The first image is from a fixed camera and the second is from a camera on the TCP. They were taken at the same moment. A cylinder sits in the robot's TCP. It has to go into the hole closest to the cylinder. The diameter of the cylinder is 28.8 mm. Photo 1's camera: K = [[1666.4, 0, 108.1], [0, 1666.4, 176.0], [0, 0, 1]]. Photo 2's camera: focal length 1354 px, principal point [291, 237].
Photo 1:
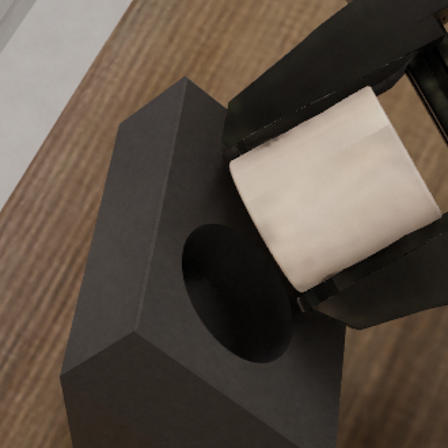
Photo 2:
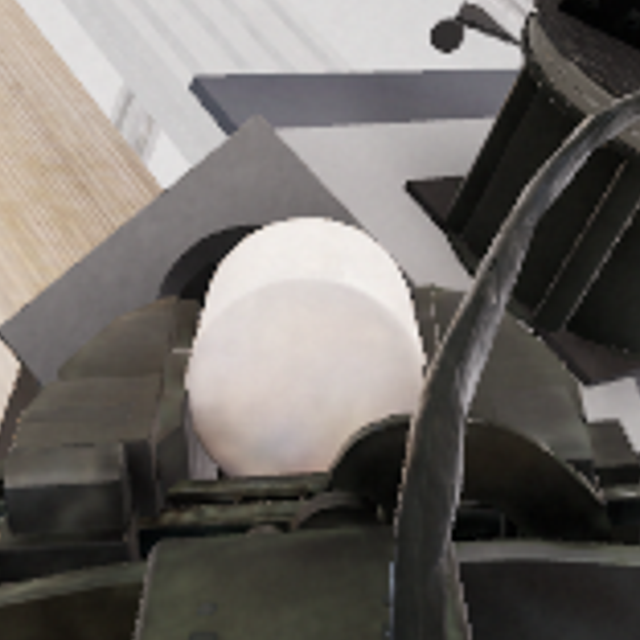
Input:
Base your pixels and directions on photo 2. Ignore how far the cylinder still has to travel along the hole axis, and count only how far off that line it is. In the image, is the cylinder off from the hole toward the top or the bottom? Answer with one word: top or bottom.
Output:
bottom

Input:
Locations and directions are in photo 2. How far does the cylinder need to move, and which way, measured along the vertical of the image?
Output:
1.8 mm toward the top

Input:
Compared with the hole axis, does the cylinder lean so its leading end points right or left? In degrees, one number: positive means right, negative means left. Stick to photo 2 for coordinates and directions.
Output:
0

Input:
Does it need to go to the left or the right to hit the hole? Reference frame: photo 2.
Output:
left

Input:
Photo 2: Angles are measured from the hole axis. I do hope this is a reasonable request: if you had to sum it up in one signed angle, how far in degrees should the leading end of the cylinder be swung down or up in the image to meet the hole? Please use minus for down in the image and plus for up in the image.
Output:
-29°

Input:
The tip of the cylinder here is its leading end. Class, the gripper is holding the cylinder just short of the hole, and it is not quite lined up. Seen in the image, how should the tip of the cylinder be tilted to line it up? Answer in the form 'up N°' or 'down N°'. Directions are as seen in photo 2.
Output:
down 29°
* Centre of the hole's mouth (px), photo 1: [238, 292]
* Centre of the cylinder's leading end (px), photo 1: [264, 227]
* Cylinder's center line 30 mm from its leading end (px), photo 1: [402, 152]
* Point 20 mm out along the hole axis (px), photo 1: [312, 248]
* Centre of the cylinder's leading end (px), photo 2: [308, 318]
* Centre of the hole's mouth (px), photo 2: [253, 321]
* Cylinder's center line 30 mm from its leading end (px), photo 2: [307, 391]
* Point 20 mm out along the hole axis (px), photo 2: [246, 291]
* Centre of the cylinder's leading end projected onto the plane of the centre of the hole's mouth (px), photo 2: [309, 333]
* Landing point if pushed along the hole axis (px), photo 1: [224, 253]
